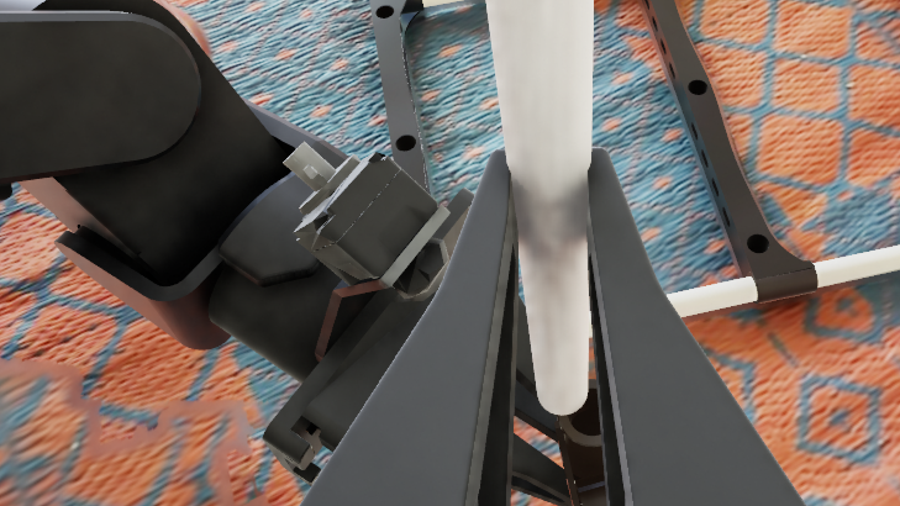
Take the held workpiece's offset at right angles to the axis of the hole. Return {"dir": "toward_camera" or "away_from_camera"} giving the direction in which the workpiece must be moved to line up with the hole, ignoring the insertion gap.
{"dir": "toward_camera"}
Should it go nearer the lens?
Yes
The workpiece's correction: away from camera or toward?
Toward the camera.
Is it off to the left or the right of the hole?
left
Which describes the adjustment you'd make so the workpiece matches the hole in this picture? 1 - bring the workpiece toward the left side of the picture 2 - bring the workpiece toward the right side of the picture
2
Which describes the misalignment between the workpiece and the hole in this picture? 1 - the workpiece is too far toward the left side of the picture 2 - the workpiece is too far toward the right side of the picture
1
